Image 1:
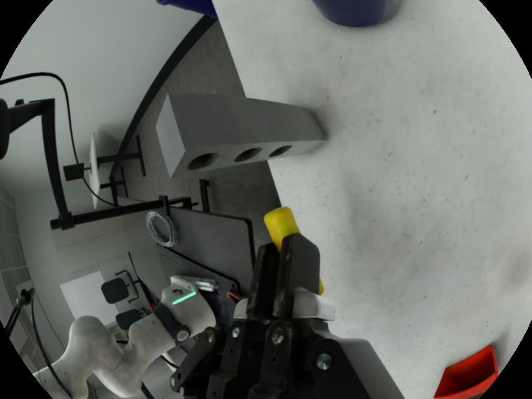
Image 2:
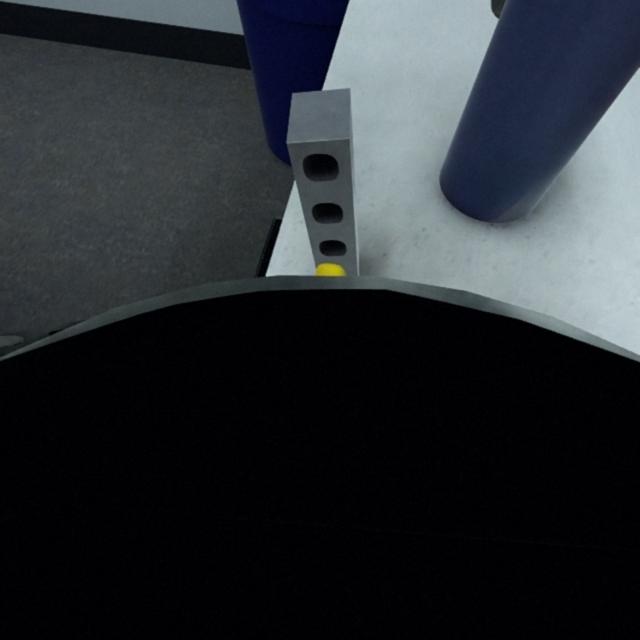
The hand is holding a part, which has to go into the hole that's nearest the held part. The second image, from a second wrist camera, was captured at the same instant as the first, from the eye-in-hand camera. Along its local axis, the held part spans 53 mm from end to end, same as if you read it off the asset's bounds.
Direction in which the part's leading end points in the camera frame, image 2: [0.10, -0.92, 0.38]
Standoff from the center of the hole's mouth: 32.0 mm
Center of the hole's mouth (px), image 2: (327, 214)
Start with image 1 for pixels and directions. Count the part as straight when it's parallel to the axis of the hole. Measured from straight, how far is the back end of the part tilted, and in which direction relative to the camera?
5°, away from the camera
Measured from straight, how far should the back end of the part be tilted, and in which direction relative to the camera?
5°, toward the camera
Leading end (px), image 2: (331, 268)
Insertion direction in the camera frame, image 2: [0.04, -0.90, 0.44]
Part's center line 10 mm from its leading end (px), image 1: (283, 228)
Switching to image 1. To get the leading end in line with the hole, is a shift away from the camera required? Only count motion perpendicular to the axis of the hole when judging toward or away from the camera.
Yes
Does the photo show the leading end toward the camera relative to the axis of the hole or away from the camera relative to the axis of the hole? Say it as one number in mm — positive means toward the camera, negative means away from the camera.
3.5
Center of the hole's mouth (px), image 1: (248, 155)
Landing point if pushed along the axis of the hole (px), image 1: (249, 152)
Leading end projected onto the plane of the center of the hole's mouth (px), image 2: (333, 211)
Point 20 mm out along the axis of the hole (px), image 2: (325, 248)
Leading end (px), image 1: (275, 209)
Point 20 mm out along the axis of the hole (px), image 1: (263, 189)
